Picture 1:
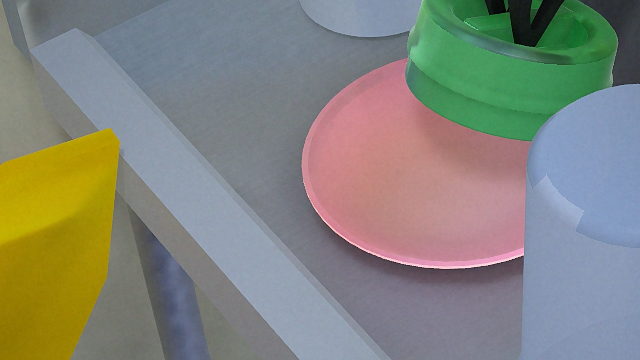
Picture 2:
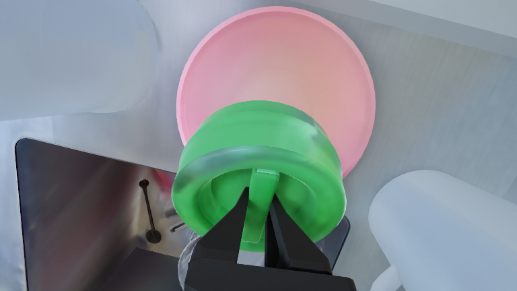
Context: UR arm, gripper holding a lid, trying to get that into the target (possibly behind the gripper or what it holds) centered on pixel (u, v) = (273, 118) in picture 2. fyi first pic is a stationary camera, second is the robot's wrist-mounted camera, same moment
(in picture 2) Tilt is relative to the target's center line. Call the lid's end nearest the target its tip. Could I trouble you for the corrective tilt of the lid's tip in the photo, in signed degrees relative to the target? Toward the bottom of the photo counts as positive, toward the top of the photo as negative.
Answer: +23°
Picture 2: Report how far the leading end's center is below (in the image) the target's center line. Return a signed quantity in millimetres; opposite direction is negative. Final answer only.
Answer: 34.5
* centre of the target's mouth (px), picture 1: (455, 152)
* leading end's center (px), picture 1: (501, 94)
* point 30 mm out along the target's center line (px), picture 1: (452, 117)
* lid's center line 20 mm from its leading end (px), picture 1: (508, 66)
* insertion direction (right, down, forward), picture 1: [0.10, 0.71, 0.70]
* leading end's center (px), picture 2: (260, 161)
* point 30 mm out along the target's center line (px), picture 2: (273, 124)
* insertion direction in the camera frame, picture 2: [0.06, -0.28, 0.96]
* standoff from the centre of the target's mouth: 30.1 mm
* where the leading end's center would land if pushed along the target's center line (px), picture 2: (262, 151)
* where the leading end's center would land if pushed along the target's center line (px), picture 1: (502, 129)
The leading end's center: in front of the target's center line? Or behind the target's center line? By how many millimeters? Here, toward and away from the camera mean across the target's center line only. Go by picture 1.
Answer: 18.2 mm behind
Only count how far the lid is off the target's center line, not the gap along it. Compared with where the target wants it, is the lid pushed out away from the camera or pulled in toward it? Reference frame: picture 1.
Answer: Pushed out
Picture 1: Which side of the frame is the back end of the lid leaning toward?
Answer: Right
